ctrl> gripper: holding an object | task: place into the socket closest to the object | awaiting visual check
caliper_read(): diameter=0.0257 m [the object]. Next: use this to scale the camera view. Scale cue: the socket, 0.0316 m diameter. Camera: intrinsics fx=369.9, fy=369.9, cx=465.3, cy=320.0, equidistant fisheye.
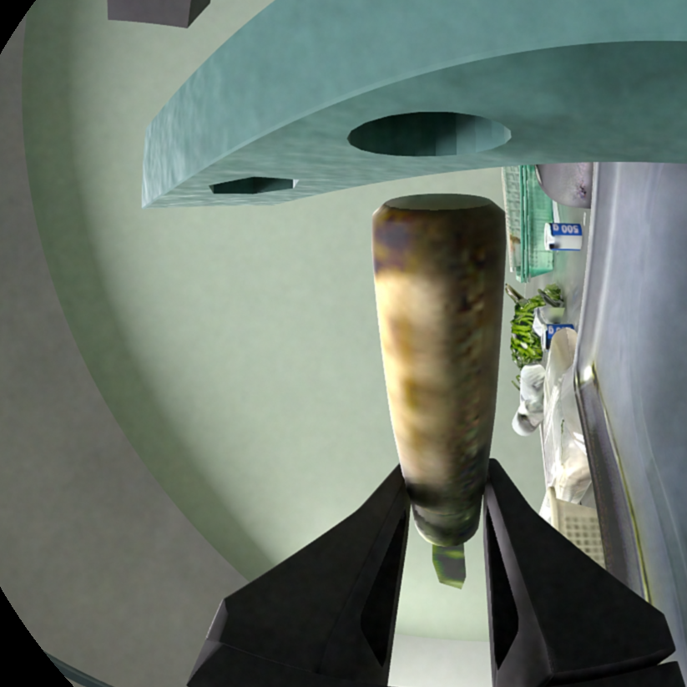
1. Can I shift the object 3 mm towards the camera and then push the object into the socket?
No. That move goes the wrong way. Tilt the object's back end 15 deg towards the camera, pivoting on its leading end. Move the object 3 mm away from the camera. Then guide it straight in.
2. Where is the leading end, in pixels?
(438, 200)
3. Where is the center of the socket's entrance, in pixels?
(429, 138)
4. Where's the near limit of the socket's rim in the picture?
(428, 111)
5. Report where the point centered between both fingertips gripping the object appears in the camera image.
(447, 473)
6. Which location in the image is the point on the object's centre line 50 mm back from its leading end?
(442, 410)
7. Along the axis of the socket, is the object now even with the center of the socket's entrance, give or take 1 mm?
no
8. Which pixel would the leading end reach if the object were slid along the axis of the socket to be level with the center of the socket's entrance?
(437, 134)
